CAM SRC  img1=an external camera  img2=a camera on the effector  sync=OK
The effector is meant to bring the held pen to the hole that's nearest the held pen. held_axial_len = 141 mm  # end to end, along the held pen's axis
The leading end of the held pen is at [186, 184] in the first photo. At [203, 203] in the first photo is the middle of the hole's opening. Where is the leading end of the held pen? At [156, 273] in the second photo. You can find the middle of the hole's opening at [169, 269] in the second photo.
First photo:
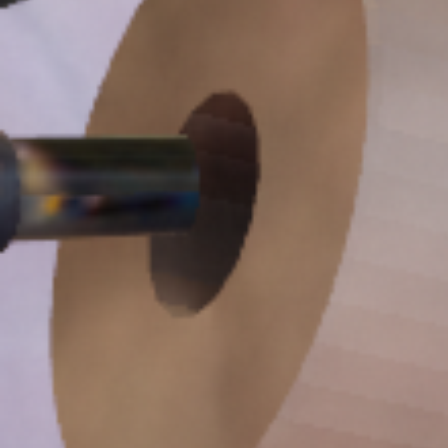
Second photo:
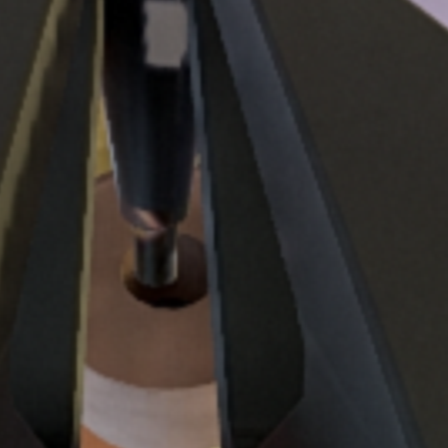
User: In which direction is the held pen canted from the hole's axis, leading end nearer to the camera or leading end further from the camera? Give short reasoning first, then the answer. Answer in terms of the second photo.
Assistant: If it were straight, the held pen would be seen about 30° from end-on
It's seen about 47° from end-on
Its tail end leans 47 - 30 = 17° further from the camera, so its leading end points nearer to the camera
=> nearer
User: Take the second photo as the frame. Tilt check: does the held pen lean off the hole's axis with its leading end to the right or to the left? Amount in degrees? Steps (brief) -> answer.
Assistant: Leading end at [156, 273]
30 mm back along its center line: [153, 85]
If it were straight, that would be at [151, 133]
The difference has a component of 2.3 px to the right
At about 8.92 px/mm, that's 2.3 / 8.92 = 0.3 mm
Its tail end leans asin(0.3 / 30) = 1° that way, so its leading end points to the left
=> left, 1°
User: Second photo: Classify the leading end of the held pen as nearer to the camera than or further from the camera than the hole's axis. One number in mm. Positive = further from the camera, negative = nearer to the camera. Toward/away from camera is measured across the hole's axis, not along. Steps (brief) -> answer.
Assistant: The second photo: leading end at [156, 273], hole at [169, 269]
The first photo: leading end at [186, 184], hole at [203, 203]
Let g be the gap along the axis, d the offset away from the second photo's camera, and s the offset to the right in the second photo
s ≈ -1.8 mm
In the second photo it looks -0.5 mm out along the axis: 0.51 g + 0.86 d + 0.01 s = -0.5
In the first photo it looks 1.2 mm out along the axis: 0.9 g + 0.22 d + 0.37 s = 1.2
Solving: g = 2.6 mm, d = -2.1 mm
=> -2.1
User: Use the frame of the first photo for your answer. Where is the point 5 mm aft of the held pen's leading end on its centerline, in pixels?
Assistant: [98, 185]
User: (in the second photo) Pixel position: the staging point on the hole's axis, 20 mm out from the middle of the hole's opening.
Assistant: [168, 186]
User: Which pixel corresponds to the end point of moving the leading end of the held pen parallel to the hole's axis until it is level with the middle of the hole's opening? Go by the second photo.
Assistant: [156, 282]
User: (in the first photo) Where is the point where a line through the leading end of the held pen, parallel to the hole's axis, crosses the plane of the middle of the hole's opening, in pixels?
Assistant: [226, 194]
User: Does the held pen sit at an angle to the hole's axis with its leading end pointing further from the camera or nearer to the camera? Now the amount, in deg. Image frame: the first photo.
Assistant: nearer, 9°
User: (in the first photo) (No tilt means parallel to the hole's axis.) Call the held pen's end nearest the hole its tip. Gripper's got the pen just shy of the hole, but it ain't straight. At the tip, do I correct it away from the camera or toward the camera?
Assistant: Away
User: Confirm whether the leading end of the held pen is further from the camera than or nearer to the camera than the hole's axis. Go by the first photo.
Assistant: nearer
